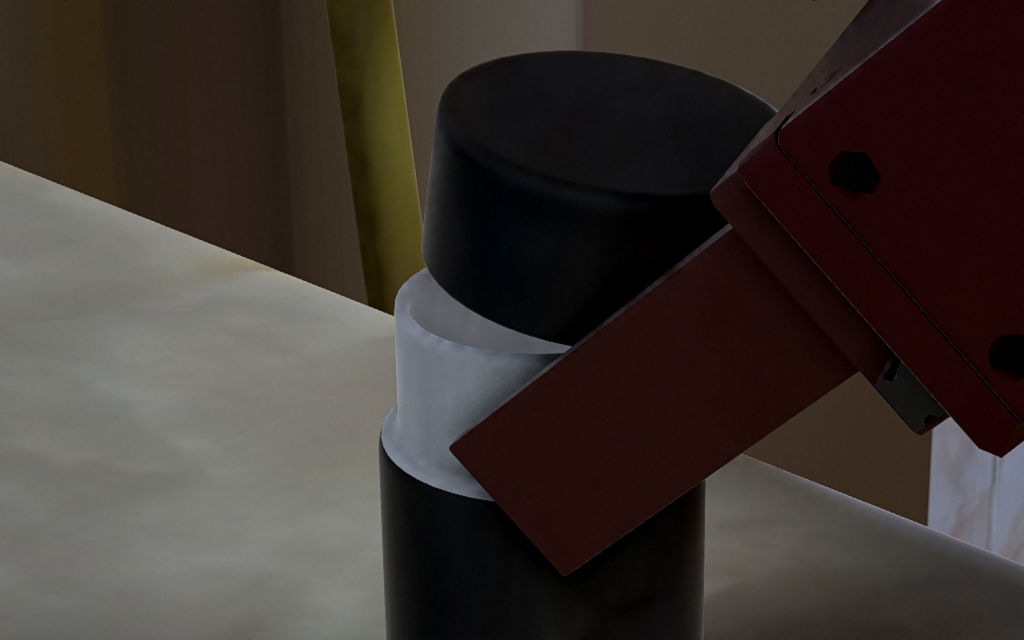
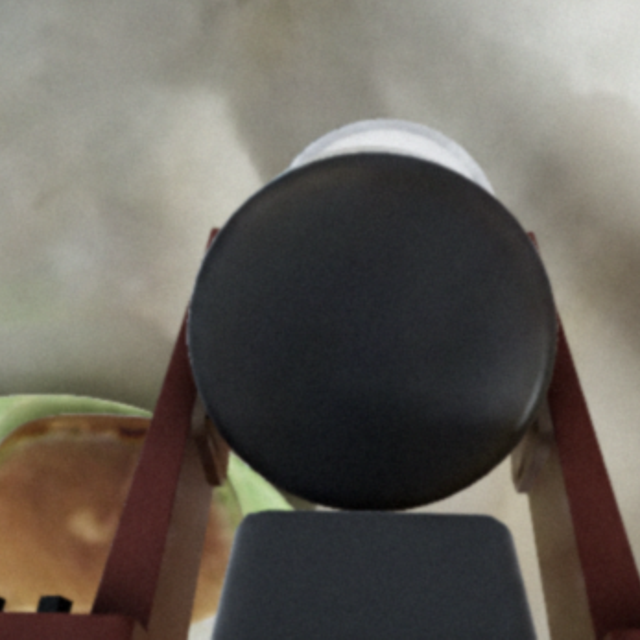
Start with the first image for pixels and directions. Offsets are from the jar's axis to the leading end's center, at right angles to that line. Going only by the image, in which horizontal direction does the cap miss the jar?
Rightward
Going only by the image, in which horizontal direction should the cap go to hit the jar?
Leftward
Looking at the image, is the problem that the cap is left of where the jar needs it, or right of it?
It's right of it.
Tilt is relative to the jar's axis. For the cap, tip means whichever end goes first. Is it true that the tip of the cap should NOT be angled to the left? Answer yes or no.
yes
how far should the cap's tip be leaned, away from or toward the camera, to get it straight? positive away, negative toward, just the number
-4°
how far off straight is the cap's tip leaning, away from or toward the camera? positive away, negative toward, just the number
+4°
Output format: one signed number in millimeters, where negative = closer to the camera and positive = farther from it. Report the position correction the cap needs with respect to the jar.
6
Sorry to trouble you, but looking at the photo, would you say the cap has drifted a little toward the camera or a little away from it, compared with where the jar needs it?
toward
